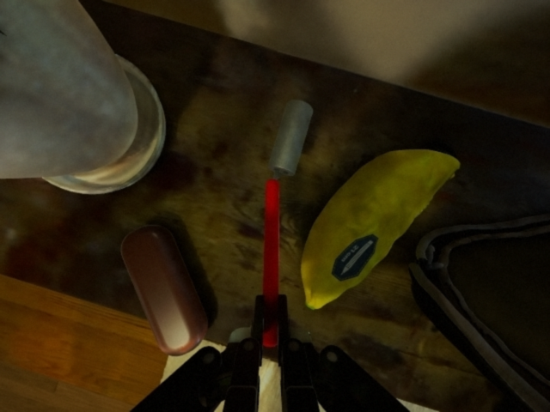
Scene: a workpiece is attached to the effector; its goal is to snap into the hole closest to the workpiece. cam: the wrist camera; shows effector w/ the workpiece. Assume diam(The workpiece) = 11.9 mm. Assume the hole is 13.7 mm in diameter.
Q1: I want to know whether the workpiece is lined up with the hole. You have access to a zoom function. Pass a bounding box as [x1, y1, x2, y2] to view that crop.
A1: [220, 160, 320, 260]
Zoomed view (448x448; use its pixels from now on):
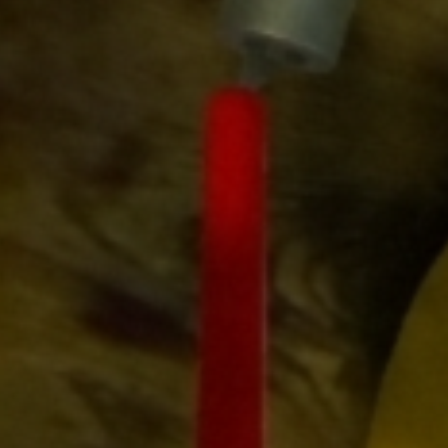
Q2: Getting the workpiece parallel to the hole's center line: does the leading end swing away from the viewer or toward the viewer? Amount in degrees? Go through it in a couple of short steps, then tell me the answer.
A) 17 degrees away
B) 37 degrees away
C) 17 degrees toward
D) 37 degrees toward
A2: If it were straight, the workpiece would be seen about 80° from end-on
It's seen about 63° from end-on
Its tail end leans 80 - 63 = 17° toward the viewer, so its leading end points away from the viewer
Final answer: C
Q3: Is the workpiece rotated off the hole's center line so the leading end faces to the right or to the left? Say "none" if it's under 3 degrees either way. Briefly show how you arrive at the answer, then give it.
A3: Leading end at (236, 96)
50 mm back along its center line: (232, 337)
If it were straight, that would be at (166, 331)
The difference has a component of 63.2 px to the right
At about 5.18 px/mm, that's 63.2 / 5.18 = 12.2 mm
Its tail end leans asin(12.2 / 50) = 14° that way, so its leading end points to the left
Final answer: left
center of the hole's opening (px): (274, 51)
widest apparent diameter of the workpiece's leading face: 55 px
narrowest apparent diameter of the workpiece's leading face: 24 px
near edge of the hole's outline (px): (277, 43)
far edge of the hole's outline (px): (271, 58)
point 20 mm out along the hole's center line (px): (246, 146)
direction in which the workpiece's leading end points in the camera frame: [0.01, -0.94, 0.33]
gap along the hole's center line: 10.0 mm
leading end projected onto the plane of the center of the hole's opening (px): (250, 49)
